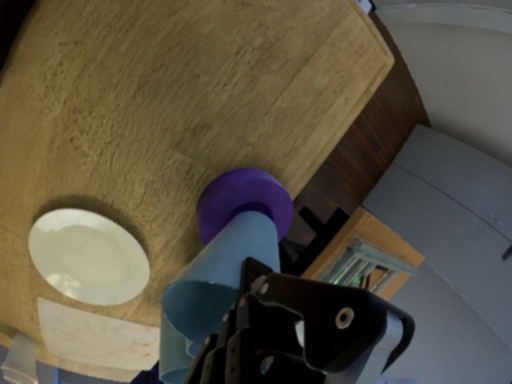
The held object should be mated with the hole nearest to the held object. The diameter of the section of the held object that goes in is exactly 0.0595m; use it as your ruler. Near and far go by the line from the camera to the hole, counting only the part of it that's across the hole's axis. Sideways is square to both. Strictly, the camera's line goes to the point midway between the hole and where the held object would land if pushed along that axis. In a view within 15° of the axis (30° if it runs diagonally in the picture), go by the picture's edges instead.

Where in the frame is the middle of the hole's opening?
x=249, y=224
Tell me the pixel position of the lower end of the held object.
x=253, y=231
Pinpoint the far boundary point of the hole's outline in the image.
x=258, y=240
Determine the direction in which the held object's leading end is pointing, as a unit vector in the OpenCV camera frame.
[0.17, -0.36, 0.91]
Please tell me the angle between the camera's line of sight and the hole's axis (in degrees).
42 deg
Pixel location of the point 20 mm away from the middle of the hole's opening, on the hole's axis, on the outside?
x=255, y=235
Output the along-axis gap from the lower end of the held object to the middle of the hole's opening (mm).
13.5 mm
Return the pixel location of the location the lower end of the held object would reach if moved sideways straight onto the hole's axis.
x=253, y=231
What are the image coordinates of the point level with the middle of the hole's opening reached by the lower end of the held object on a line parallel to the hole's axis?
x=249, y=224
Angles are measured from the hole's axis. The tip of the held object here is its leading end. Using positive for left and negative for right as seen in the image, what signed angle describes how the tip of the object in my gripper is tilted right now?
-24°
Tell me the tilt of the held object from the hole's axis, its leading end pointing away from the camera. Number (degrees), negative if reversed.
+20
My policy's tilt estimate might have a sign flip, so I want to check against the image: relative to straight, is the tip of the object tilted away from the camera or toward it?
The tip is tilted away from the camera.
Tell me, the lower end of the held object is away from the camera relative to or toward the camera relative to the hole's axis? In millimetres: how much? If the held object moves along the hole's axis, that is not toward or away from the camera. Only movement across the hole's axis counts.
Toward, 0.2 mm
